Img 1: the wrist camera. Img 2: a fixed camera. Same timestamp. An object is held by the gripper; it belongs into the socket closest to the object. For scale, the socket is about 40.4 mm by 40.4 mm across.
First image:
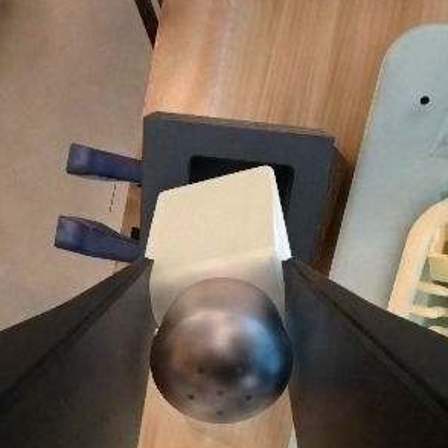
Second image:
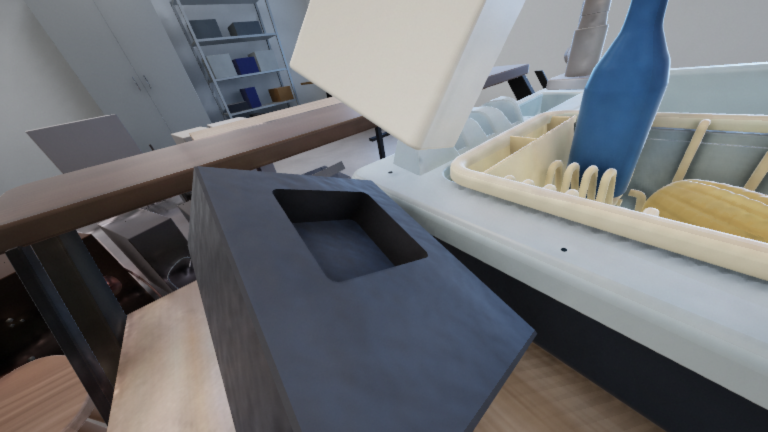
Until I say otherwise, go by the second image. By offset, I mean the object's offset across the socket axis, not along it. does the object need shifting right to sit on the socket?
yes
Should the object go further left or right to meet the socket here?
right
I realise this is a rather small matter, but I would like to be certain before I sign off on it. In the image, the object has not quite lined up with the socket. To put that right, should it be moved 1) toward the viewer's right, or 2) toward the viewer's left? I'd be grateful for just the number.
1
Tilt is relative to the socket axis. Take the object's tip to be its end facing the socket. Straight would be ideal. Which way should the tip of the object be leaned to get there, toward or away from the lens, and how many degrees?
Toward the lens, 2°
